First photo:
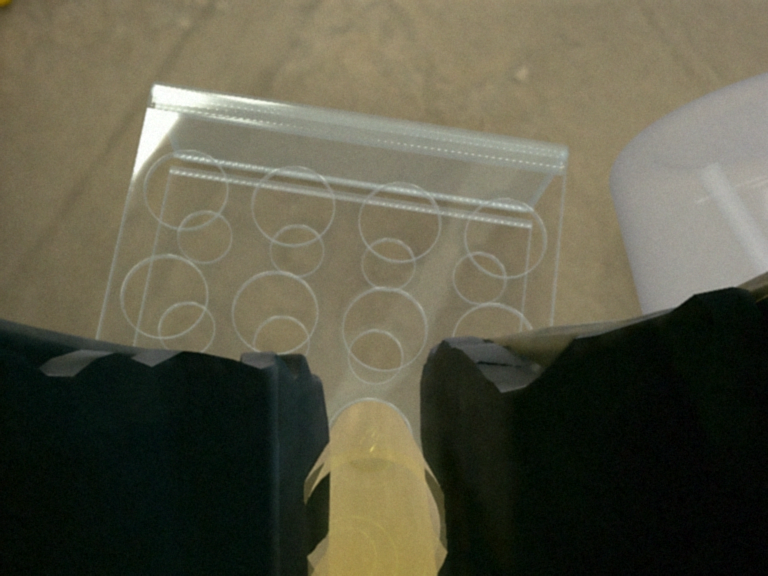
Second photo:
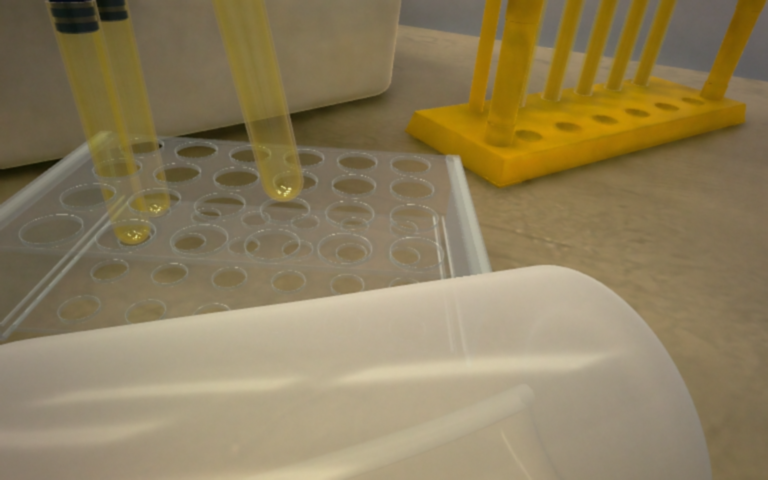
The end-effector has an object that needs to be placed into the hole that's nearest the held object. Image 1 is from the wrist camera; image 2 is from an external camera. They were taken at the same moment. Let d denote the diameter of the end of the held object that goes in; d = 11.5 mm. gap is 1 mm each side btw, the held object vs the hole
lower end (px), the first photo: (370, 435)
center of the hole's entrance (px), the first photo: (369, 442)
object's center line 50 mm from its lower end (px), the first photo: (370, 480)
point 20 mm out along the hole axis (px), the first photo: (376, 429)
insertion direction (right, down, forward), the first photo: [-0.07, 0.25, 0.97]
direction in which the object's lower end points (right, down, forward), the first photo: [-0.02, 0.07, 1.00]
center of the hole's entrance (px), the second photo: (285, 208)
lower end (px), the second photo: (287, 199)
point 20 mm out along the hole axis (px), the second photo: (282, 142)
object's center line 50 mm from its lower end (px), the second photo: (239, 7)
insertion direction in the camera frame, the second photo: [-0.07, 0.84, 0.54]
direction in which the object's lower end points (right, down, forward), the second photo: [0.12, 0.85, 0.52]
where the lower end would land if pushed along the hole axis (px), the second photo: (287, 208)
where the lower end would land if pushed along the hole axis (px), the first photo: (369, 437)
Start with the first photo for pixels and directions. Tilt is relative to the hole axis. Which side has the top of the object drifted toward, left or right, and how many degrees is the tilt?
Left, 3°
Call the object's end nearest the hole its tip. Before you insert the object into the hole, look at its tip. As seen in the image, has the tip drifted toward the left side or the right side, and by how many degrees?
The right side, 3 degrees
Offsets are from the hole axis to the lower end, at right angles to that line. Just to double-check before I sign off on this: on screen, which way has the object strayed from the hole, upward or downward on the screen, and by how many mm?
Upward, 1 mm
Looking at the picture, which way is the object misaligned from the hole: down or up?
Up
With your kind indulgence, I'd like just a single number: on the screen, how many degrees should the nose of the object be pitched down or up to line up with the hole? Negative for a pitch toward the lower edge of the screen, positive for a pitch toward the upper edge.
-10°
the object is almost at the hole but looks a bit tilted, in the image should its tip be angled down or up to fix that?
its tip should be angled down.
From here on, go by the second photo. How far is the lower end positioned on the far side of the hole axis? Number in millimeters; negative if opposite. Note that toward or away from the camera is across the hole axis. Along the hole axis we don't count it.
0
